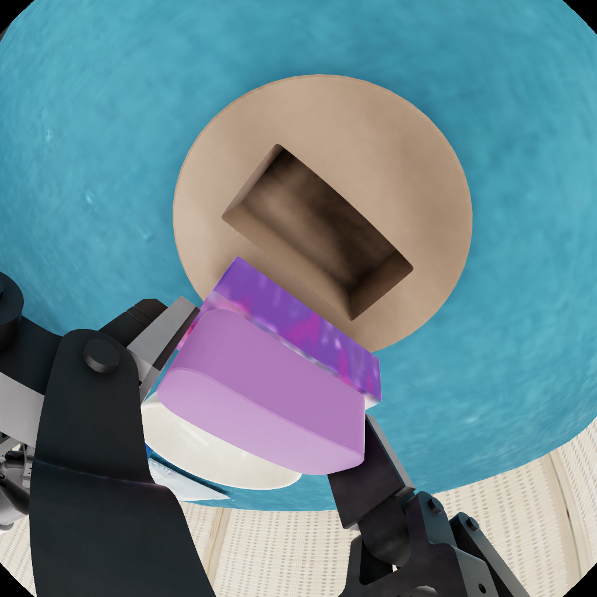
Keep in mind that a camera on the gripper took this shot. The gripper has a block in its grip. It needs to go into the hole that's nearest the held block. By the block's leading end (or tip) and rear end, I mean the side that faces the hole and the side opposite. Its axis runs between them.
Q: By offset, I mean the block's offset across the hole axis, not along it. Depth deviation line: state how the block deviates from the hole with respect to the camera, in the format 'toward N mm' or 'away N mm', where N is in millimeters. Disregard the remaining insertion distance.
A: away 32 mm
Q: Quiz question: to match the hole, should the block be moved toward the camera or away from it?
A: Toward it
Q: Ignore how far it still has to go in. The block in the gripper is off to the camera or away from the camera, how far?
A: Away from the camera, 32 mm.
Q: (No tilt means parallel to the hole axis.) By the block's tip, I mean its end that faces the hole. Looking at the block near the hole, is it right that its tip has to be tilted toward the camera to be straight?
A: No
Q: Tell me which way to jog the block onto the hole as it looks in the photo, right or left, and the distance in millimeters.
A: Right, 5 millimeters
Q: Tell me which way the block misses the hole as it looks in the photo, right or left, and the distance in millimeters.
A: Left, 5 millimeters
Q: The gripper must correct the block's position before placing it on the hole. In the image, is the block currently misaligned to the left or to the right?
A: To the left
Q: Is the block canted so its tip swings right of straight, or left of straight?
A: Right
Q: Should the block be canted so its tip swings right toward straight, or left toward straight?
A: Left
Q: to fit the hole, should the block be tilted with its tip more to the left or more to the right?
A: left
